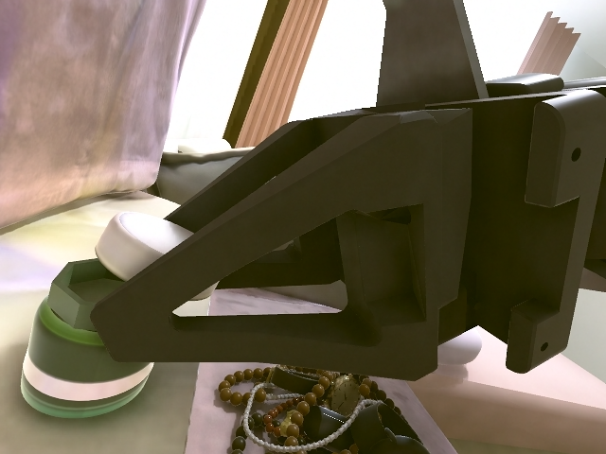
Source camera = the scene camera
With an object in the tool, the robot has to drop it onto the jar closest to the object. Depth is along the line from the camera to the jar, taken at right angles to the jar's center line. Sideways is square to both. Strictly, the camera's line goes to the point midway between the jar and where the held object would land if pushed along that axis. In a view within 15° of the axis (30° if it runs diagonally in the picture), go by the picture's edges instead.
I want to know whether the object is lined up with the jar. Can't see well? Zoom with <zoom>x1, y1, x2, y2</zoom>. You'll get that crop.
<zoom>40, 130, 320, 410</zoom>
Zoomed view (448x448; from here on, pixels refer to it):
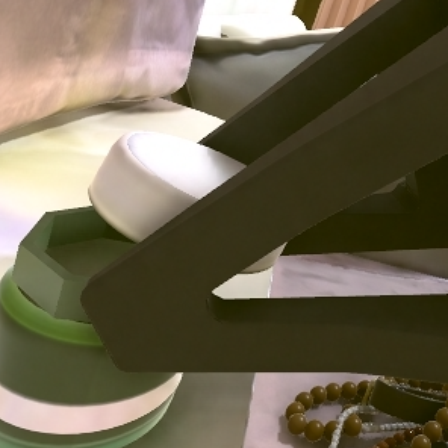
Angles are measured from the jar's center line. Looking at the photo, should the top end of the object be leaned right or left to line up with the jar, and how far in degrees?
Left, 10°
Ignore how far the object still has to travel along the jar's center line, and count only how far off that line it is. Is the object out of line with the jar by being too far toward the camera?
No
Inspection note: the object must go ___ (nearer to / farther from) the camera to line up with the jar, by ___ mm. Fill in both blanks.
Nearer to, 3.5 mm
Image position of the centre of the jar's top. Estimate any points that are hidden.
(126, 241)
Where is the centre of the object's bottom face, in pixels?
(191, 221)
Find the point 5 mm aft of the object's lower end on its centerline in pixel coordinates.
(204, 197)
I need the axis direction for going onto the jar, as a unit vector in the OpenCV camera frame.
[-0.37, 0.91, 0.19]
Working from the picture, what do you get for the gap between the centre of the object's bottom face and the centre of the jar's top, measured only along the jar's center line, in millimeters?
3.7
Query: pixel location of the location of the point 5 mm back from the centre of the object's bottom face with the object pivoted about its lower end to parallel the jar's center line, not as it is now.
(199, 196)
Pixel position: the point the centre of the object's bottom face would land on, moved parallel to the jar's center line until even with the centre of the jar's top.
(185, 240)
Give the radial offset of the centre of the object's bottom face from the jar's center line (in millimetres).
9.1
